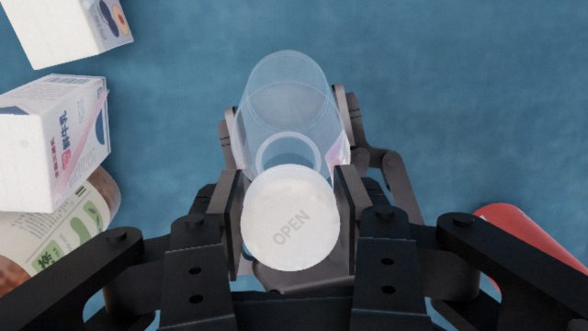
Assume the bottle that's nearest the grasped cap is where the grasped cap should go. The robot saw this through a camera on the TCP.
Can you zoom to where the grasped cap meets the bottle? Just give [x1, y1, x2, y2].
[190, 70, 420, 300]
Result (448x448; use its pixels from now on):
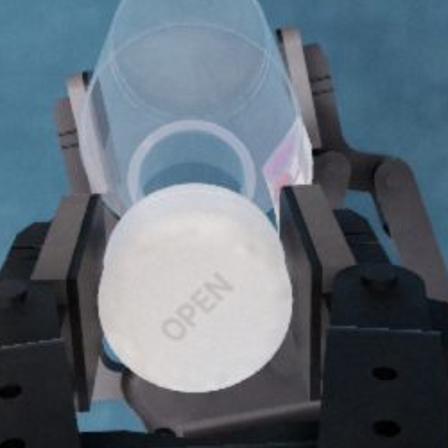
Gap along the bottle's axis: 48.4 mm
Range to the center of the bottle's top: 20.7 cm
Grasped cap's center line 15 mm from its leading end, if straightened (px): (195, 312)
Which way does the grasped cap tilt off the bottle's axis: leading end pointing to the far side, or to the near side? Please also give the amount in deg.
Far side, 6.6 degrees
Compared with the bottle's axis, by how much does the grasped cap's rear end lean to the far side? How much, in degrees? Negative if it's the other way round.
-6.6
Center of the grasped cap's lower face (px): (194, 270)
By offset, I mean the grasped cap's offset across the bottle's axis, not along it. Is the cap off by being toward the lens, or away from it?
Toward the lens, 2.8 mm.
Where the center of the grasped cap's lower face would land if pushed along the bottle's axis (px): (191, 172)
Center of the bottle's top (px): (192, 183)
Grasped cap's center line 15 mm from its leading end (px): (195, 303)
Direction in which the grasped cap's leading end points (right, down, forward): [-0.02, -0.28, 0.96]
